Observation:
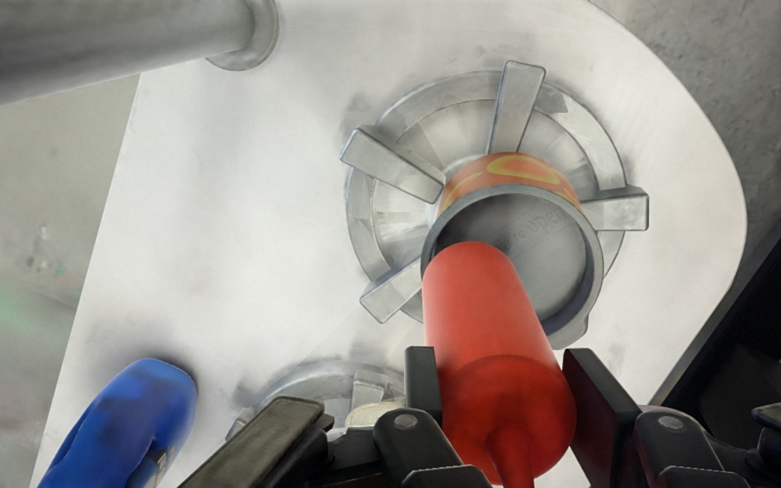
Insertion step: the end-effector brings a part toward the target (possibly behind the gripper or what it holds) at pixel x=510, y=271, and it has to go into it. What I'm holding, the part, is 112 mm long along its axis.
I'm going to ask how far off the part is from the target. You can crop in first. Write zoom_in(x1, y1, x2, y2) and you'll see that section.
zoom_in(290, 78, 700, 488)
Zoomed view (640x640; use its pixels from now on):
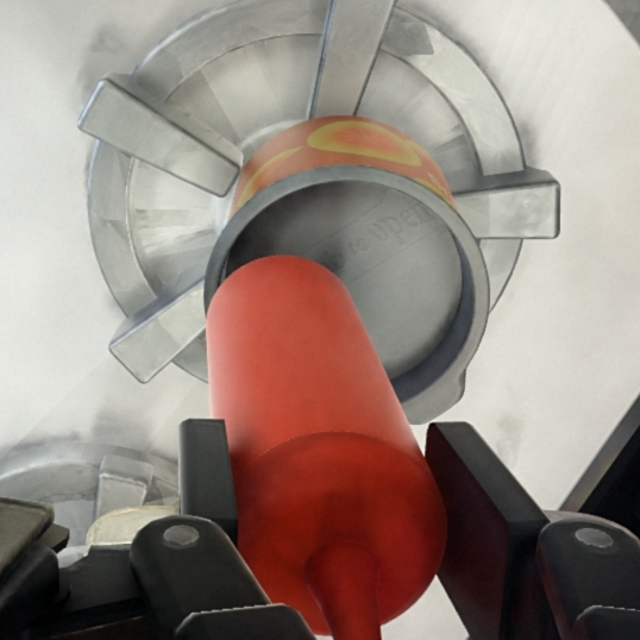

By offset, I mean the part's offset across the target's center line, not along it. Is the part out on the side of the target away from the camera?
Yes

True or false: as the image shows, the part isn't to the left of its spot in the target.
False

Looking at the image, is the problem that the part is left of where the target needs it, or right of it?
It's left of it.

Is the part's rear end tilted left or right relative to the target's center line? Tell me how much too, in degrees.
6 degrees right

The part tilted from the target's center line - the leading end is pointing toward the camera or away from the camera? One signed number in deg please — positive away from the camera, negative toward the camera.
+1

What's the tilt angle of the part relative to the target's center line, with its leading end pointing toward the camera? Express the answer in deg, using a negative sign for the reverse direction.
-1

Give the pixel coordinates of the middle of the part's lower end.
[280, 323]

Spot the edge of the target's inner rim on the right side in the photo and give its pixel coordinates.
[473, 296]

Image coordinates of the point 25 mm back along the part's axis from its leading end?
[291, 370]

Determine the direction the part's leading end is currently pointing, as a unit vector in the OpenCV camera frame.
[0.02, -0.32, 0.95]

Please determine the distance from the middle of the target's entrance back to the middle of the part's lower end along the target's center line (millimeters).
7.9

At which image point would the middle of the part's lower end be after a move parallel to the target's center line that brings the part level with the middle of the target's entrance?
[280, 310]
